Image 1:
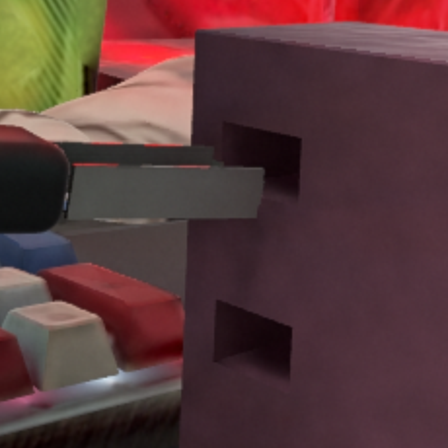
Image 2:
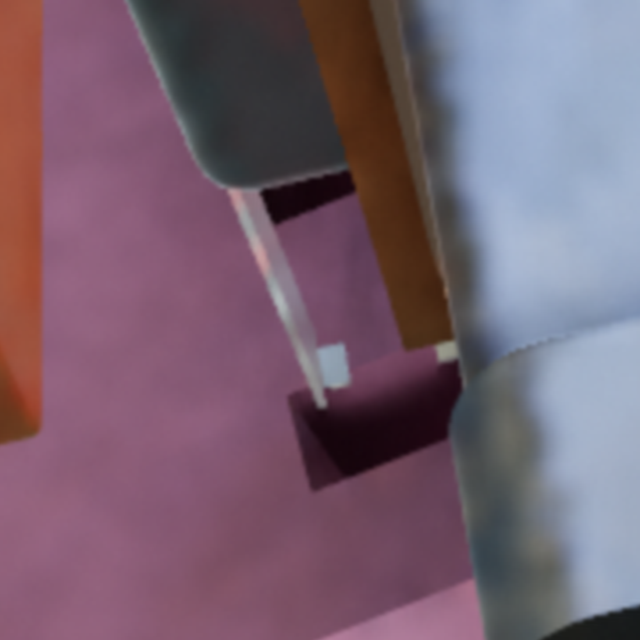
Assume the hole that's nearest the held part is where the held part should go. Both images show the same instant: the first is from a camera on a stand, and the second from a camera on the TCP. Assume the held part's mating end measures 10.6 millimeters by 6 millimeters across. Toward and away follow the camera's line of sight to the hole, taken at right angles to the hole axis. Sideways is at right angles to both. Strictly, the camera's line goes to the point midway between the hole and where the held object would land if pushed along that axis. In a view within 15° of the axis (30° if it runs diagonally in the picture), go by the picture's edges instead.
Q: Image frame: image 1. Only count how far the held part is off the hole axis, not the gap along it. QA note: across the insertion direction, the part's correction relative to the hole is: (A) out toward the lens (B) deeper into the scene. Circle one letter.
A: A
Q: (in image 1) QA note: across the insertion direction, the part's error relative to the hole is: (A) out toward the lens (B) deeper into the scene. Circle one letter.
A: B
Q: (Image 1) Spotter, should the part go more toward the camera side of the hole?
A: Yes
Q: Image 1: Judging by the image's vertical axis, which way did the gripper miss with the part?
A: Down
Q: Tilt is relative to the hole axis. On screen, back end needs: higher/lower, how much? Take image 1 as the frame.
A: Lower, 7.9°
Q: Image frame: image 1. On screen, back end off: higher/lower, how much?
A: Higher, 7.9°
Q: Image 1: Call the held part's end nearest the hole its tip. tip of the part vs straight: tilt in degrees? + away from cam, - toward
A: -5.9°
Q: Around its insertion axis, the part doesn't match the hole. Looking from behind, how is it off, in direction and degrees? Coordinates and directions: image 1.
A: Clockwise by 5.0°
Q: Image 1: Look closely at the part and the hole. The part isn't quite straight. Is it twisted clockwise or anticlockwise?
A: clockwise
